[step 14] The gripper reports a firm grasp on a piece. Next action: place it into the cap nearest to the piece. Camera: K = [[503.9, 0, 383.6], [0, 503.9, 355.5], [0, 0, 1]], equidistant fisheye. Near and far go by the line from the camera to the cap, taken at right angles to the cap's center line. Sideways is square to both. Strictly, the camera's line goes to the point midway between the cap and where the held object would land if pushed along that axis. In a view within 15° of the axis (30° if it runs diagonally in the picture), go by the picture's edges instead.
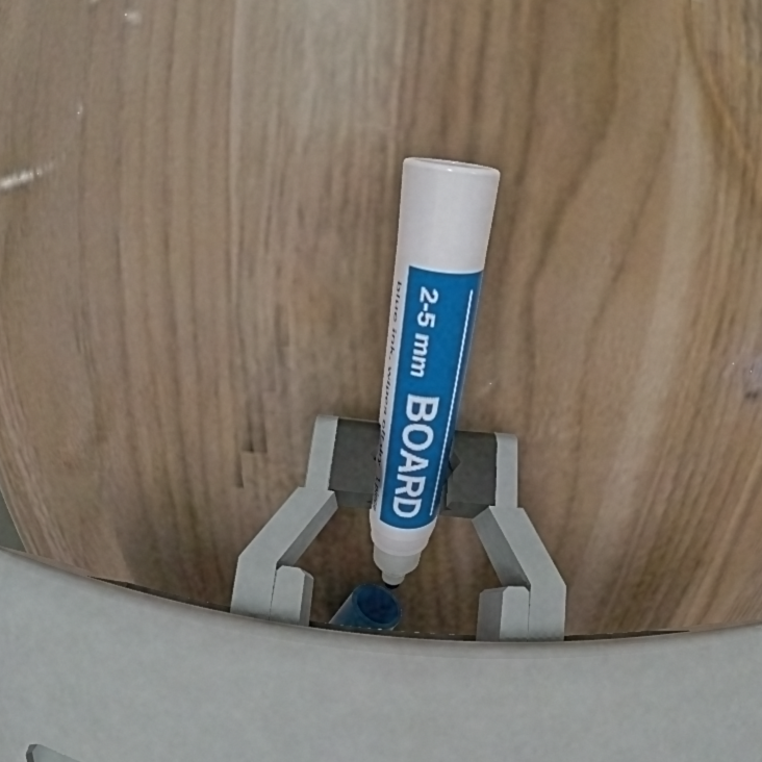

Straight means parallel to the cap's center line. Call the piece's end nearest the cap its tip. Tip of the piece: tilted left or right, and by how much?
Right by 18°
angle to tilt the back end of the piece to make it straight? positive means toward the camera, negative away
-14°
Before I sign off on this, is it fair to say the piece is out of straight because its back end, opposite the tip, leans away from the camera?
No
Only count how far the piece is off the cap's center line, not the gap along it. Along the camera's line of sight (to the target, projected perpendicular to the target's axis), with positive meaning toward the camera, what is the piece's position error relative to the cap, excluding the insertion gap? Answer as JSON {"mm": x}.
{"mm": 1.9}
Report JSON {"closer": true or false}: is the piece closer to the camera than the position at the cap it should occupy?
{"closer": true}
